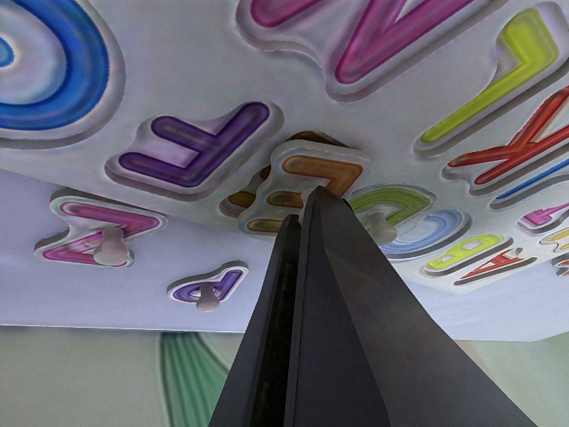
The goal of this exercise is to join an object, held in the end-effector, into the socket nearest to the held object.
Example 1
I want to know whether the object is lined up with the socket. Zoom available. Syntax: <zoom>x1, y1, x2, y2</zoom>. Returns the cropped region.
<zoom>160, 70, 460, 370</zoom>
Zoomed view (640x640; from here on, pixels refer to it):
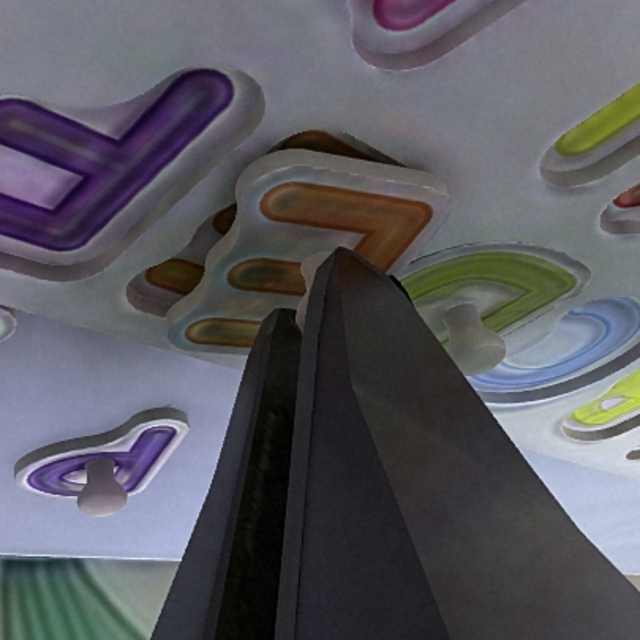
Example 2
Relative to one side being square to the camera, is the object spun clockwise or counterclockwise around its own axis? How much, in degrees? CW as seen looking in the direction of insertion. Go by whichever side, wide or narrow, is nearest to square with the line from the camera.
Clockwise, 32 deg
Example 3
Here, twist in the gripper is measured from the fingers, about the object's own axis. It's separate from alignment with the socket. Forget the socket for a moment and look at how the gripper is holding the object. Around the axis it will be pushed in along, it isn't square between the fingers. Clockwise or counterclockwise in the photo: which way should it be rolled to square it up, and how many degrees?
clockwise, 15 degrees
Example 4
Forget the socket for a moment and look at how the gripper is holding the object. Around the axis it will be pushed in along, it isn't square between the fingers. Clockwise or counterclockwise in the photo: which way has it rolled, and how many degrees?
counterclockwise, 15 degrees
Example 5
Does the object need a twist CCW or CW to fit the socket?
It needs an 18° twist CW.
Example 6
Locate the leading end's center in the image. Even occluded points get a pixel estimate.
[295, 262]
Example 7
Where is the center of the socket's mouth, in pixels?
[281, 251]
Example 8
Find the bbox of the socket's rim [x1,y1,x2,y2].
[129, 132, 442, 338]
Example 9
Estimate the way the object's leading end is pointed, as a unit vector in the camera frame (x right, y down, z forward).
[-0.17, -0.83, 0.53]
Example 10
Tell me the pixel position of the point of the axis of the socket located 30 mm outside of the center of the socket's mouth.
[323, 434]
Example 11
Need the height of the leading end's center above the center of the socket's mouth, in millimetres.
2 mm
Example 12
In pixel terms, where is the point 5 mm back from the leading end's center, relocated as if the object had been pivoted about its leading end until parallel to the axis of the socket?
[302, 289]
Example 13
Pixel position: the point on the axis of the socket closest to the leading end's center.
[283, 263]
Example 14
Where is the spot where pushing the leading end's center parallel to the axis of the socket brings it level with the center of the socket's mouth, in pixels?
[292, 250]
